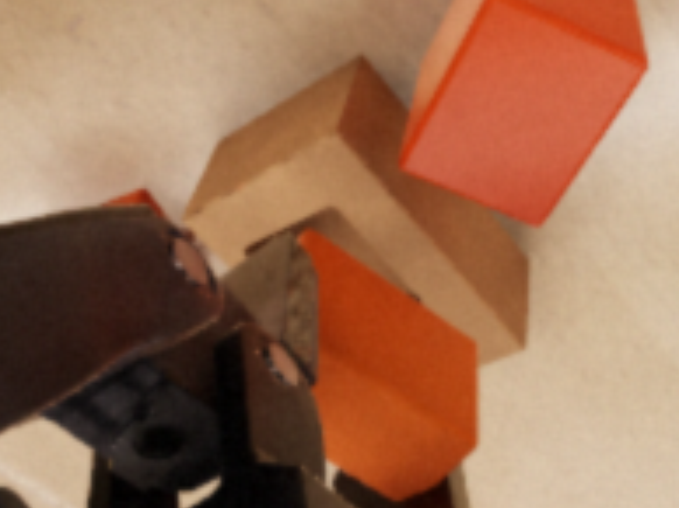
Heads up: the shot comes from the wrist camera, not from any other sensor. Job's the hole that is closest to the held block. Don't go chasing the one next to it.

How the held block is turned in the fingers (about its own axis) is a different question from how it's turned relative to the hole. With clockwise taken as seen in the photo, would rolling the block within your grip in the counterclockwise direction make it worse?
Yes
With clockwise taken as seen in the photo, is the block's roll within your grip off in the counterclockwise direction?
Yes
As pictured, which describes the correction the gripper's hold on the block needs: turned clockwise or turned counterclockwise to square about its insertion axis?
It needs to be turned clockwise.
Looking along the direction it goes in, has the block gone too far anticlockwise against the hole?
Yes
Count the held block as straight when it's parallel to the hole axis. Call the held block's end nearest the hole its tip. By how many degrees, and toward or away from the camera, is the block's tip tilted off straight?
12 degrees, away from the camera.
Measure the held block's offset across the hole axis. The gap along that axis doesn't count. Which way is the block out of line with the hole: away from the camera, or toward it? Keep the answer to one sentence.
It is out of line toward the camera.
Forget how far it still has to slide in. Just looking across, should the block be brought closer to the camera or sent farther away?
farther away
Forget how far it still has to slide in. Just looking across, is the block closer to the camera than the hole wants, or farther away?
closer
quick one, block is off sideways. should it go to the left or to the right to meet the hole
to the left
